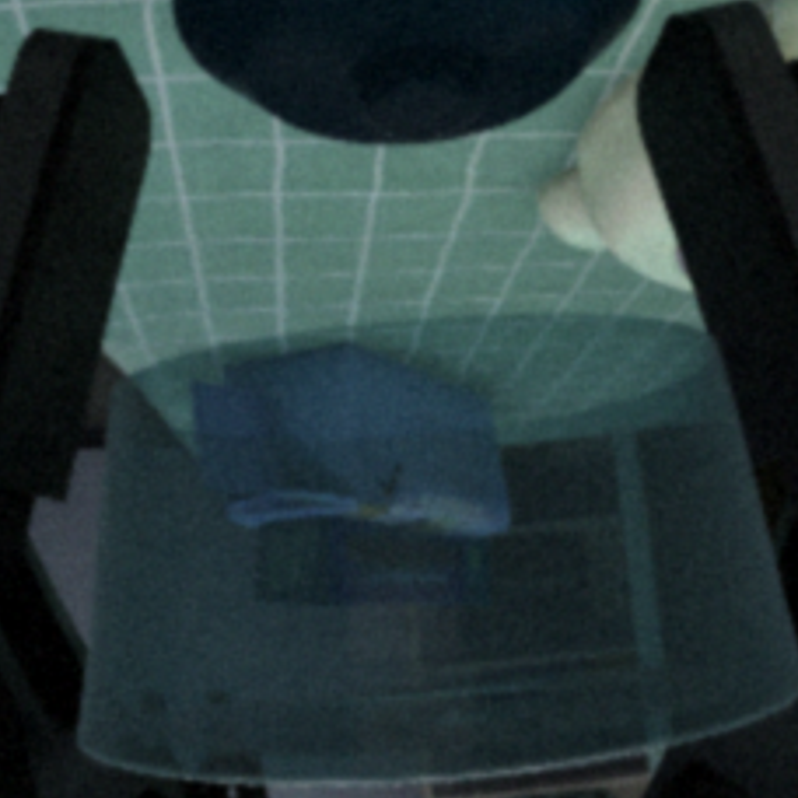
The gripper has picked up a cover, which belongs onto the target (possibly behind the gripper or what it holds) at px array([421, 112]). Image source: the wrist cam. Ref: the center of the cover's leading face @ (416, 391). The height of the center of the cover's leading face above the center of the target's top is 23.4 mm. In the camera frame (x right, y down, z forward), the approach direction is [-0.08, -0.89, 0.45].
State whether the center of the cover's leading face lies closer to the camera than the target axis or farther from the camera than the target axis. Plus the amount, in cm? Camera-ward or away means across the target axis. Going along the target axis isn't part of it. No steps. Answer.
farther, 0.2 cm
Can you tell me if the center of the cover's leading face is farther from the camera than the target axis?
yes
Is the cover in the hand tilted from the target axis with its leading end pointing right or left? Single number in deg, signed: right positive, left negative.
0
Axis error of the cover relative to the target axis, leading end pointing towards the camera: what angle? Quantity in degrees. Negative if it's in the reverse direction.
+4
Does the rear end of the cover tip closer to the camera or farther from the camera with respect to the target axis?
farther
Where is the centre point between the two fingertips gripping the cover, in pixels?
(392, 50)
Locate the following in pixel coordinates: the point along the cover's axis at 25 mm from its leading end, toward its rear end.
(442, 707)
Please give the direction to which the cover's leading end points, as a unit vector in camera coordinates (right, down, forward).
[-0.07, -0.92, 0.39]
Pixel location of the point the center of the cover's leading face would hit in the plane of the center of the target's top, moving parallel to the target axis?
(394, 128)
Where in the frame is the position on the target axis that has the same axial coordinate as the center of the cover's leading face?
(447, 381)
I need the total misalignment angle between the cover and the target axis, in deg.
4°
